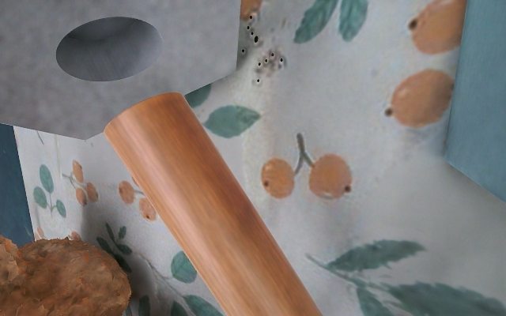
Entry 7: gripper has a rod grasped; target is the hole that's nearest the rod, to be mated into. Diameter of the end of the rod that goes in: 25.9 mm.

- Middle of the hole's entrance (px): (115,54)
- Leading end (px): (145,114)
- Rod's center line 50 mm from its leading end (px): (231,244)
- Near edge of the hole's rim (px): (97,18)
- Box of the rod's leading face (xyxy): [102, 91, 182, 136]
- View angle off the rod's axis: 74°
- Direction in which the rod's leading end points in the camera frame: [-0.52, -0.85, -0.09]
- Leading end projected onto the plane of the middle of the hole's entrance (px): (115,54)
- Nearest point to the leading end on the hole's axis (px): (146,114)
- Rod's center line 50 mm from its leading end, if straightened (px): (219,257)
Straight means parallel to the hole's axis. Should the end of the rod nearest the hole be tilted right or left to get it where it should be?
right
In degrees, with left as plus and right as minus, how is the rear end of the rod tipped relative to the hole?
-6°
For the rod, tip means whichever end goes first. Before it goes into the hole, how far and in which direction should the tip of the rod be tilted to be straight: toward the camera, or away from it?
4° away from the camera
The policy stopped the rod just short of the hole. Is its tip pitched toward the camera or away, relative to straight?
Its tip is pitched toward the camera.
